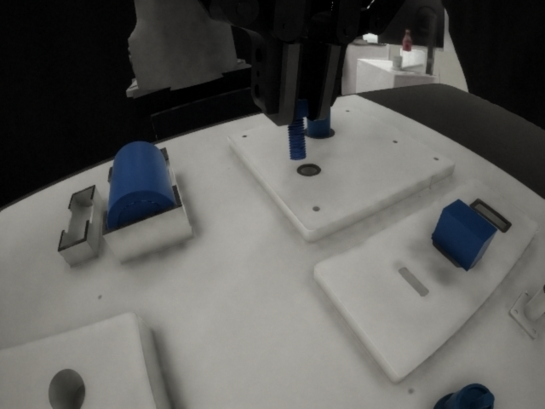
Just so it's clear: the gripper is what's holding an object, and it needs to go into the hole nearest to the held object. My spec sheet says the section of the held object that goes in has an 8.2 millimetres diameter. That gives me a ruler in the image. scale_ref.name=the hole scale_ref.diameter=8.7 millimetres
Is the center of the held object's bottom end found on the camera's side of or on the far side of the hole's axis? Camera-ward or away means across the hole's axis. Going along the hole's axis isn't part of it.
Camera's side

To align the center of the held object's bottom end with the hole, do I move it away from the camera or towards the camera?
Away

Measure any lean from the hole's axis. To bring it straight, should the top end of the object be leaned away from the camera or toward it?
Lean it 16 degrees toward the camera.

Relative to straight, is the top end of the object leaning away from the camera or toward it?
It leans 16 degrees away from the camera.
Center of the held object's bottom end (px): [298, 158]
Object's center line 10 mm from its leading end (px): [296, 138]
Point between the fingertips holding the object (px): [295, 101]
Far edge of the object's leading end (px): [298, 156]
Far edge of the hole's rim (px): [308, 165]
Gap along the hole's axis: 11.3 mm
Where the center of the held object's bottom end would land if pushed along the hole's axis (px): [298, 177]
